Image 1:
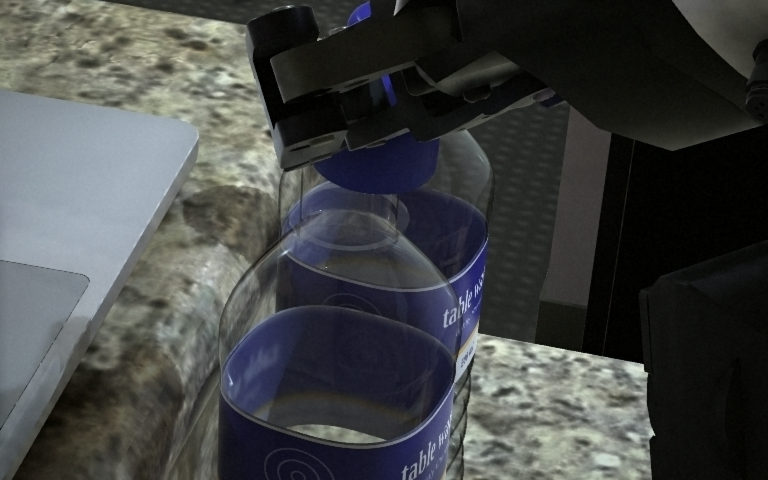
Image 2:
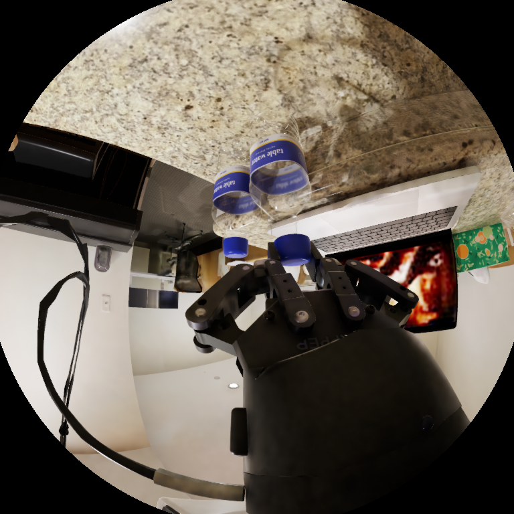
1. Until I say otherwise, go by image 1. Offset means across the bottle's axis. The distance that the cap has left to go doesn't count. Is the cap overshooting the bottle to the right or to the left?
right

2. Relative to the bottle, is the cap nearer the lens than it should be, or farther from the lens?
Nearer

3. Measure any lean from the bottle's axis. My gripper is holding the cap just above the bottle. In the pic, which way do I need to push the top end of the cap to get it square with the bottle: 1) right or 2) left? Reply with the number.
2

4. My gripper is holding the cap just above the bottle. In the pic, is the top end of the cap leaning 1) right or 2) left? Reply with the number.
1

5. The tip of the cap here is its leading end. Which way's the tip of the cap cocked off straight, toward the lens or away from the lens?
Away

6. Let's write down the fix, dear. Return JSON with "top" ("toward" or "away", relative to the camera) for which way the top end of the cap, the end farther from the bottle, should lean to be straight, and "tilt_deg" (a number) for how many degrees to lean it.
{"top": "away", "tilt_deg": 4}
